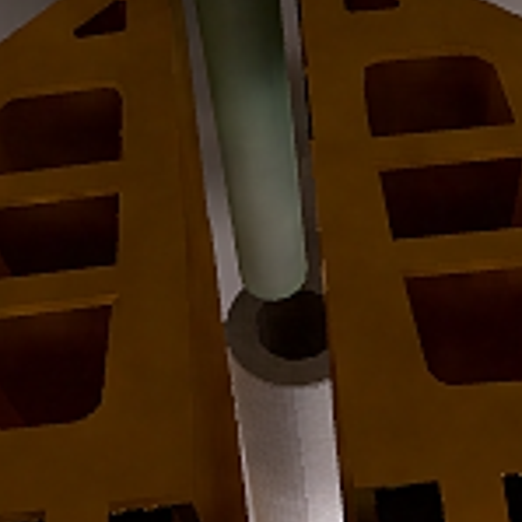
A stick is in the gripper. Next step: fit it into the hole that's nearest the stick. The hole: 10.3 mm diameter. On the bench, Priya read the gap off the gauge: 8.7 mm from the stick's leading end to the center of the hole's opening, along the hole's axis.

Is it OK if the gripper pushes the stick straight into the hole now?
No. Swing the stick's back end 5.9° further from the camera, pivoting on its leading end. Move the stick 2 mm to the right and 2 mm nearer to the camera. Then push it straight in.
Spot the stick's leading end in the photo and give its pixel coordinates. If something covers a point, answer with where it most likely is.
(273,270)
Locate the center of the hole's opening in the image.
(296,323)
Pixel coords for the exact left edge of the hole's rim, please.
(253,328)
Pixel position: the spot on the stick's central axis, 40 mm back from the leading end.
(244,53)
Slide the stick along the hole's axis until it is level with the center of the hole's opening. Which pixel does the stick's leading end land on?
(278,314)
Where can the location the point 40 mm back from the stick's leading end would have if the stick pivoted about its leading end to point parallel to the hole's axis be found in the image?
(242,24)
